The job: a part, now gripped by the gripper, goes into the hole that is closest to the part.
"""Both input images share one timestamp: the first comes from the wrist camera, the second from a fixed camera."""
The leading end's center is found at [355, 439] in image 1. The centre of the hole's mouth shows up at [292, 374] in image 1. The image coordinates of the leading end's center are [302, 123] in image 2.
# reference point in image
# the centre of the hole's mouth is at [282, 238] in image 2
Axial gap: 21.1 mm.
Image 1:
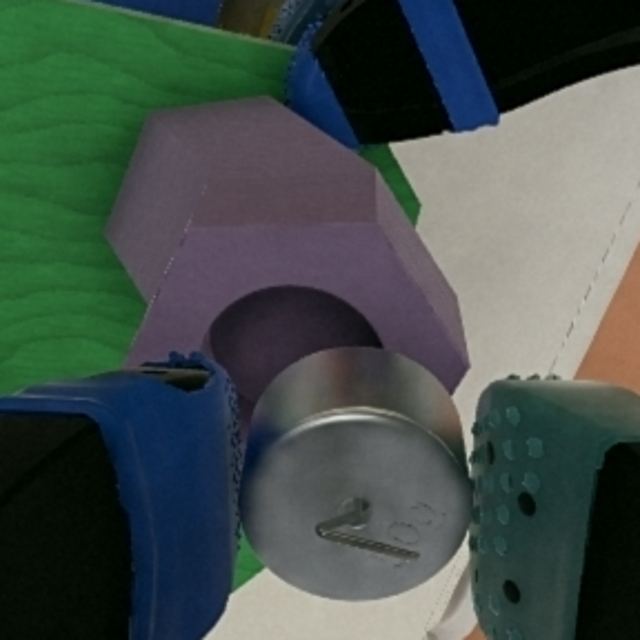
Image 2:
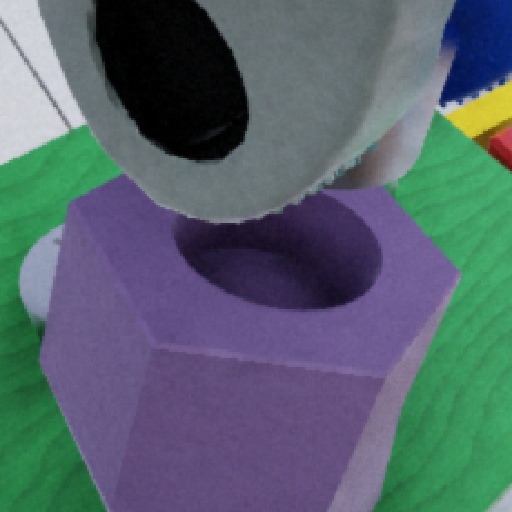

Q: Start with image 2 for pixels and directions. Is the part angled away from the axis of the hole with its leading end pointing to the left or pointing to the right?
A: right
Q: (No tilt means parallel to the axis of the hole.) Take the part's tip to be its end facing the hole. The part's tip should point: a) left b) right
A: a
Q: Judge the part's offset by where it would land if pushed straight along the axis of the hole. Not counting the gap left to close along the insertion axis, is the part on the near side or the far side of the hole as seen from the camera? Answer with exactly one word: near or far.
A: near
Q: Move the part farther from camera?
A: Yes
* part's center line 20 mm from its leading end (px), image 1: [355, 542]
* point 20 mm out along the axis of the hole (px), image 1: [282, 449]
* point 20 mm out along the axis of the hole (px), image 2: [327, 100]
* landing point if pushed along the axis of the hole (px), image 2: [253, 278]
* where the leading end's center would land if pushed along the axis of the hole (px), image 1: [357, 361]
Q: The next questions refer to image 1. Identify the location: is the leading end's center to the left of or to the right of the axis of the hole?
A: right
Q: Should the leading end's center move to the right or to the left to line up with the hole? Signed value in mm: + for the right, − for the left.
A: -8.4
